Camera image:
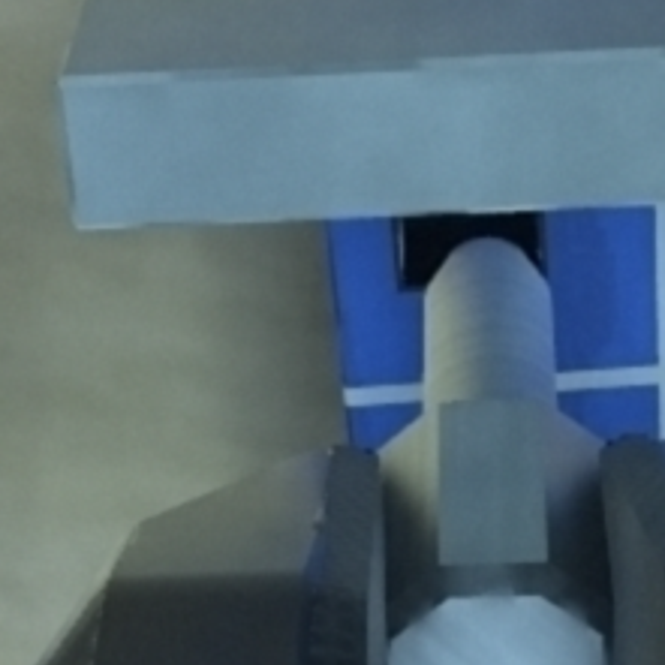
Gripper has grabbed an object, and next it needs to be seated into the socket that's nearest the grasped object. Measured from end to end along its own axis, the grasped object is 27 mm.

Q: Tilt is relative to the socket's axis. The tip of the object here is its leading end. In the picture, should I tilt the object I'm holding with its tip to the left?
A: Yes

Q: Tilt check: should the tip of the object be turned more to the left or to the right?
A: left

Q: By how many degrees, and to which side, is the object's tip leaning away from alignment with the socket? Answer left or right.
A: 1.7 degrees, right

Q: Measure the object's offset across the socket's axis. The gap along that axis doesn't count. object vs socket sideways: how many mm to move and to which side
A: 0.8 mm, left

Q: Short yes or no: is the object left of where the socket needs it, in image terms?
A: No

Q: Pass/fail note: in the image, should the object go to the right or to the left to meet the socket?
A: To the left

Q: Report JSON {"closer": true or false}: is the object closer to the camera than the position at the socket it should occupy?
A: {"closer": true}

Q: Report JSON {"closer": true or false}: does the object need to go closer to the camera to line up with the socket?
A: {"closer": false}

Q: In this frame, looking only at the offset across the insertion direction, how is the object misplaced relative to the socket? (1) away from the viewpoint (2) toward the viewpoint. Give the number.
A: 2

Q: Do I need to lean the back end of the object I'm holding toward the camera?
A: Yes.

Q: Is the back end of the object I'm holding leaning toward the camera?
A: No.
